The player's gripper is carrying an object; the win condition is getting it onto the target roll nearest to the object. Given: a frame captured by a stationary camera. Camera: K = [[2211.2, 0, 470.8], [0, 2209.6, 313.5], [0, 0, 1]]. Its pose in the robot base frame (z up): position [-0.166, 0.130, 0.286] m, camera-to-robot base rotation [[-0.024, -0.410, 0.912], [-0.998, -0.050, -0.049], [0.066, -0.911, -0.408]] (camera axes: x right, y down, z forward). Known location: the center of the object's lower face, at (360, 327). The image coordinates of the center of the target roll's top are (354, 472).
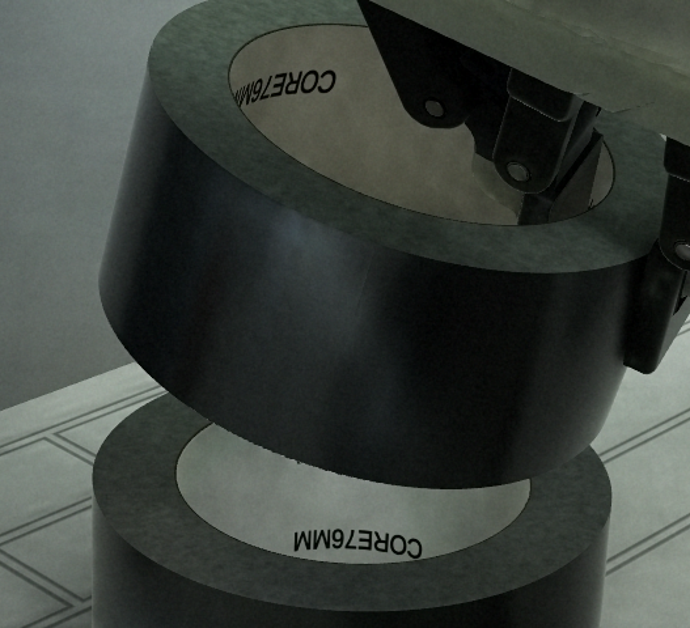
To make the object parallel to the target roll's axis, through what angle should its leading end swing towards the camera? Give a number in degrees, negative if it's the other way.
7
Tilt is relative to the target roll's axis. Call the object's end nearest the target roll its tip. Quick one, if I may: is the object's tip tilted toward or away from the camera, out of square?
Away
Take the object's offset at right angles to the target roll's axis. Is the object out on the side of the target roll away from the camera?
No
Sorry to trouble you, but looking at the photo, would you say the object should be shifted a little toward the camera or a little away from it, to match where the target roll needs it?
away
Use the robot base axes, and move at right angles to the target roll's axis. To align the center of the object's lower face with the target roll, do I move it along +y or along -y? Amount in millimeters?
-y, 0.1 mm
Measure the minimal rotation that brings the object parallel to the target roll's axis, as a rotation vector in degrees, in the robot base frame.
[-12, 7, 0]
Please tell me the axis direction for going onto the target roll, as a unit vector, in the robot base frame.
[0.00, 0.00, -1.00]
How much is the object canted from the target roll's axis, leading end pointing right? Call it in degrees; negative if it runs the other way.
-12
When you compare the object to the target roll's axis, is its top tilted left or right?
right
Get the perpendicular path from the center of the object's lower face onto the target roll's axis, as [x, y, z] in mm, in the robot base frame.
[14.0, -0.1, 0.0]
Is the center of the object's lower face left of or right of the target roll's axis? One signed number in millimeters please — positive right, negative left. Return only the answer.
-0.1
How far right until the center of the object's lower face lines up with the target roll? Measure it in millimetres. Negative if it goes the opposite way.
0.1
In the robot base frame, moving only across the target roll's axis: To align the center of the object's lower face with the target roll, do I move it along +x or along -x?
+x
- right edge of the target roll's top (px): (612, 484)
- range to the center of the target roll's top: 48.6 cm
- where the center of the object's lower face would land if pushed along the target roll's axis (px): (352, 503)
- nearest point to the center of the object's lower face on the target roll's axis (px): (363, 299)
